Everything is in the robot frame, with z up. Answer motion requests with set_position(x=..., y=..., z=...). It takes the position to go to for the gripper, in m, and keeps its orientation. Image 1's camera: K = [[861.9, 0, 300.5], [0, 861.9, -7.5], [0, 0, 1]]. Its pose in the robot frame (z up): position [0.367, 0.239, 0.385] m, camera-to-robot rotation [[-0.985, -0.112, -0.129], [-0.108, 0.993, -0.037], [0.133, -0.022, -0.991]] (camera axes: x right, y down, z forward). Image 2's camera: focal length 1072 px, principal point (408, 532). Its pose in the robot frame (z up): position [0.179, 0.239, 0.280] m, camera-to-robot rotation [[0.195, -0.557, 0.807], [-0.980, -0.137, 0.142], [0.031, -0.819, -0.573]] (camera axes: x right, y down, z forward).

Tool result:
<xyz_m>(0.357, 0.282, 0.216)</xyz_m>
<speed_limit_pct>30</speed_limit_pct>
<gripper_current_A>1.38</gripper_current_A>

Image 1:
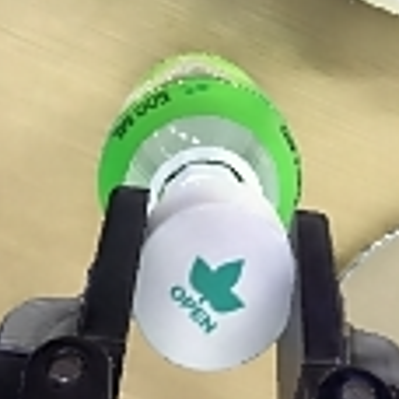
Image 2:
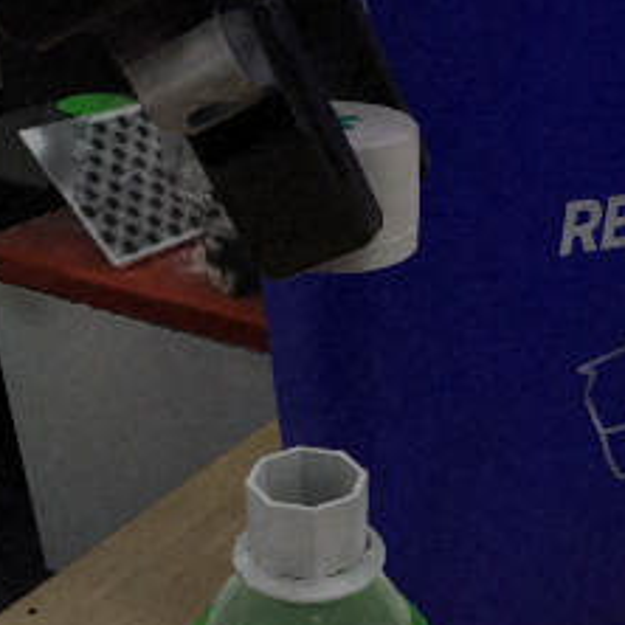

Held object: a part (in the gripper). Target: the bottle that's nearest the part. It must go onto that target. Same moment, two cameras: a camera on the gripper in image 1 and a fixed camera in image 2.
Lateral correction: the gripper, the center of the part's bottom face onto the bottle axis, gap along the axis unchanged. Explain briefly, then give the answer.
Now at (0.357, 0.282, 0.216)
Move by (-0.001, 0.006, 0.000)
x: 0.357 - 0.001 = 0.356
y: 0.282 + 0.006 = 0.288
z: 0.216 + 0.000 = 0.216
Answer: set_position(x=0.356, y=0.288, z=0.216)
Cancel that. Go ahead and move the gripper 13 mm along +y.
set_position(x=0.357, y=0.295, z=0.216)
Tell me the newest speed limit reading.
30%
